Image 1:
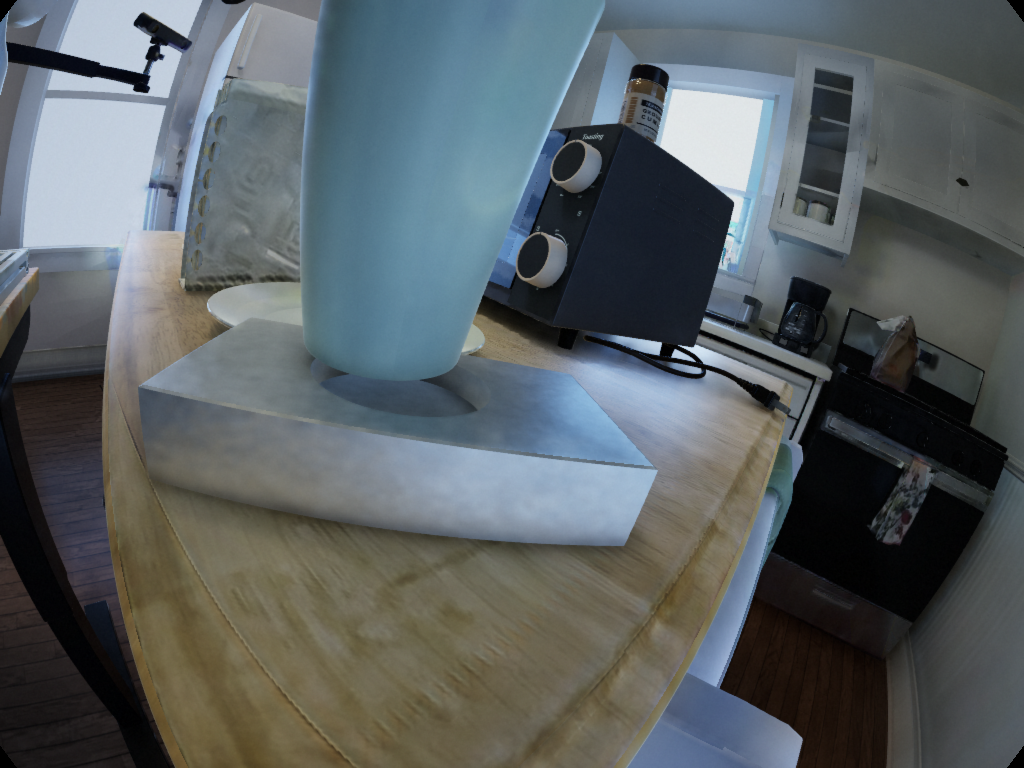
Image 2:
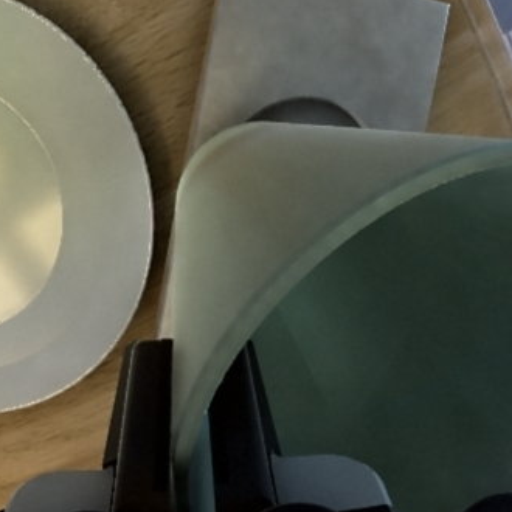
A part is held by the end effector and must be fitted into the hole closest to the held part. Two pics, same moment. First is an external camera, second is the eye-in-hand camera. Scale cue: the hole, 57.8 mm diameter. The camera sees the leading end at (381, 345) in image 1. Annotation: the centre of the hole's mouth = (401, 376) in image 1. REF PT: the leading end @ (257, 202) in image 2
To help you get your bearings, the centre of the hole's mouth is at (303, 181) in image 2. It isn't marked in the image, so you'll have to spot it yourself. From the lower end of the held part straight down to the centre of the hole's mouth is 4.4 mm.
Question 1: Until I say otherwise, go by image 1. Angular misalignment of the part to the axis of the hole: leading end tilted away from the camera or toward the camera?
Away
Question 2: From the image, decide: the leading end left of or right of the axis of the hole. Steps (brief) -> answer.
Leading end at (381, 345), hole at (401, 376)
Gap along the axis ≈ 4.4 mm
Pushed straight in, it lands at (379, 357)
Its miss has a component of 24.7 px left
Scale that way ≈ 2.99 px/mm
Offset = 24.7 / 2.99 = 8.3 mm
Answer: Left
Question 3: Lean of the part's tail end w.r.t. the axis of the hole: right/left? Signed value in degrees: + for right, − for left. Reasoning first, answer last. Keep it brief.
Leading end at (381, 345)
50 mm back along its center line: (407, 199)
If it were straight, that would be at (410, 199)
The difference has a component of 2.9 px left
At about 3.1 px/mm, that's 2.9 / 3.1 = 0.9 mm
Its tail end leans asin(0.9 / 50) = 1° that way, so its leading end points right
Answer: -1
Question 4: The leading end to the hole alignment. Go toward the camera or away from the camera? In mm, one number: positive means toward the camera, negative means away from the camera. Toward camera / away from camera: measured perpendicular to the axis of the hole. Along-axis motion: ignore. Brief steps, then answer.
Image 1: leading end at (381, 345), hole at (401, 376)
Image 2: leading end at (257, 202), hole at (303, 181)
Let g be the gap along the axis, d the offset away from image 1's camera, and s the offset to the right in image 1
s ≈ -8.2 mm
In image 1 it looks 9.2 mm out along the axis: 0.94 g + 0.33 d + 0.01 s = 9.2
In image 2 it looks -6.3 mm out along the axis: 0.31 g - 0.78 d - 0.54 s = -6.3
Solving: g = 4.4 mm, d = 15.5 mm
Answer: 15.5
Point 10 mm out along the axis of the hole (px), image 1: (407, 345)
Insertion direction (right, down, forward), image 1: [-0.24, 0.92, 0.30]
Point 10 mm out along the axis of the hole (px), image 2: (310, 187)
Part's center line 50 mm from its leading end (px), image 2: (306, 257)
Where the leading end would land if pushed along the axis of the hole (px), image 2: (255, 199)
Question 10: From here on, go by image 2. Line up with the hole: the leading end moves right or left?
Right
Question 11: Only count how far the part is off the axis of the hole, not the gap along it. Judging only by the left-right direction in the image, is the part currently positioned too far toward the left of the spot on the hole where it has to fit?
Yes
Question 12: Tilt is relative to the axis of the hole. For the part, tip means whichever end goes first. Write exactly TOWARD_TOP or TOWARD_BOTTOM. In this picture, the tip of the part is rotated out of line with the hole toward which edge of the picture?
TOWARD_TOP
